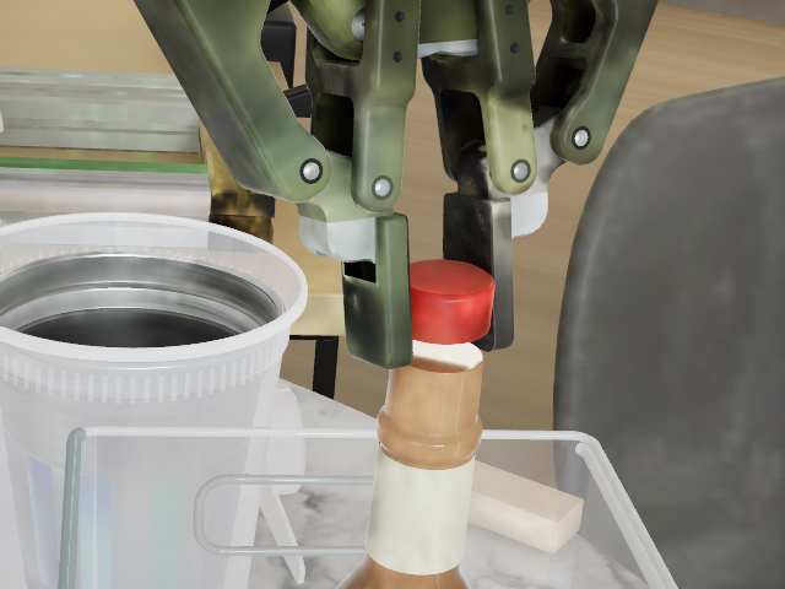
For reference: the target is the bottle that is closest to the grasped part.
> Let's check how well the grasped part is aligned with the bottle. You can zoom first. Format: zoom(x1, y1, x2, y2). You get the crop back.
zoom(350, 270, 510, 430)
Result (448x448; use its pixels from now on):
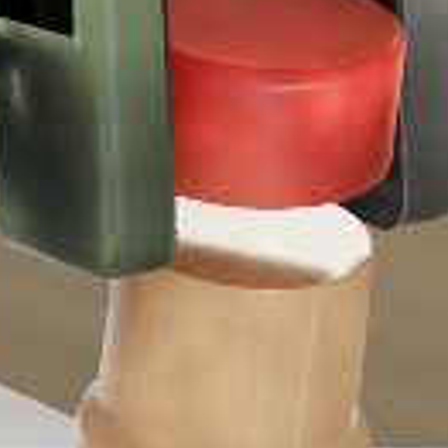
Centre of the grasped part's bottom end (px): x=252, y=151
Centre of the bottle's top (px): x=246, y=232
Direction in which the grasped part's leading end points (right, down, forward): [-0.04, 0.92, 0.38]
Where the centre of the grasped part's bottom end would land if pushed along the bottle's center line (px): x=245, y=218

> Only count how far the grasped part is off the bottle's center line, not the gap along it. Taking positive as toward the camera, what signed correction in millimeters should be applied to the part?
+3 mm

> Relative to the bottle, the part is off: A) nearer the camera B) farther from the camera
B

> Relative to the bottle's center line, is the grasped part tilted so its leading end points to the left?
No

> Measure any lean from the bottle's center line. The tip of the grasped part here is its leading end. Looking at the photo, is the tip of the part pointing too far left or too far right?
It's pointing too far right.

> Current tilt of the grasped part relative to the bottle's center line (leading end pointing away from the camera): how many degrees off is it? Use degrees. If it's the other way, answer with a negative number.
0
